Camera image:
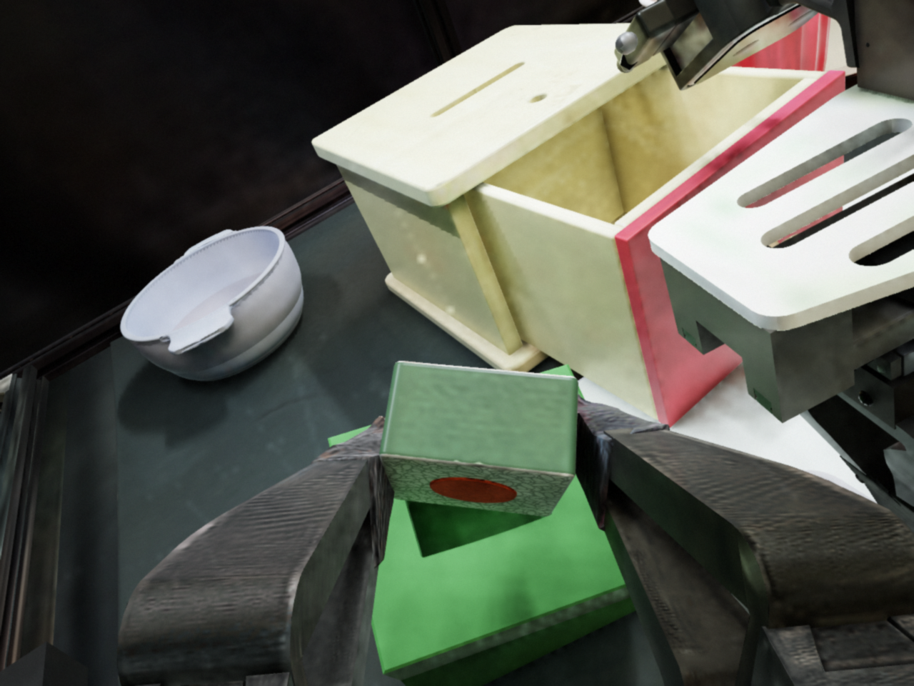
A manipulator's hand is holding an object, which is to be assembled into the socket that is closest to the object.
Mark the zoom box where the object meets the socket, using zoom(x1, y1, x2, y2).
zoom(320, 310, 610, 600)
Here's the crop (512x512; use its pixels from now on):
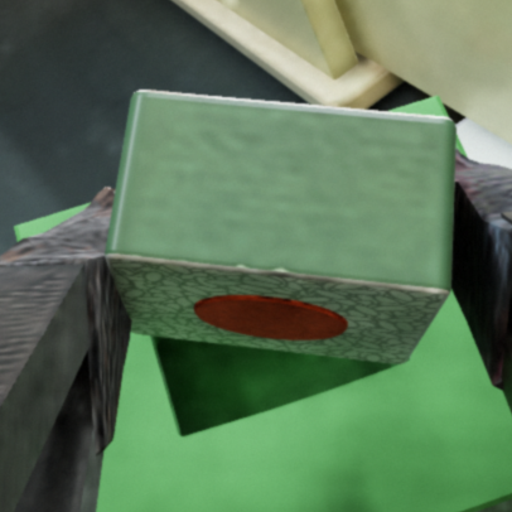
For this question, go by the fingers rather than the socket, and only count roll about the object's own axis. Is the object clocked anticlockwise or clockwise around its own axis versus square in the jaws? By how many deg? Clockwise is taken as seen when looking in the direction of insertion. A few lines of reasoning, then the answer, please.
Across its leading end, its midline runs from [140, 257] to [410, 286]
Square in the fingers, that would run from [139, 282] to [408, 261]
So it's rolled about 11° clockwise
So: clockwise, 11°
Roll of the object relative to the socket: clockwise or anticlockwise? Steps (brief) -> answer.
Across its leading end, its midline runs from [140, 257] to [410, 286]
Matched to the socket, that would run from [144, 314] to [400, 231]
So it's rolled about 24° clockwise
So: clockwise
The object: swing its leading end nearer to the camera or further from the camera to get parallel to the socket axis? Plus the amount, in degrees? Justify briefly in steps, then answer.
Leading end at [274, 272]
30 mm back along its center line: [278, 203]
If it were straight, that would be at [272, 185]
The difference has a component of 17.5 px nearer to the camera
At about 8.11 px/mm, that's 17.5 / 8.11 = 2.2 mm
Its tail end leans asin(2.2 / 30) = 4° that way, so its leading end points further from the camera
So: nearer, 4°
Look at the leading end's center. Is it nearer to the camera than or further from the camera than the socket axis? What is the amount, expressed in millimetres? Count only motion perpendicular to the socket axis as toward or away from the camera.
nearer, 0.3 mm
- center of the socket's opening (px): [275, 331]
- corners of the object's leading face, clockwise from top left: [151, 184], [413, 211], [406, 366], [128, 335]
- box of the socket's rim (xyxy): [140, 231, 414, 440]
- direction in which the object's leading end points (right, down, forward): [0.01, 0.43, 0.90]
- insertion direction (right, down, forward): [0.03, 0.50, 0.87]
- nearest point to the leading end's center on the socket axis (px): [273, 270]
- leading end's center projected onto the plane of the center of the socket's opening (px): [276, 333]
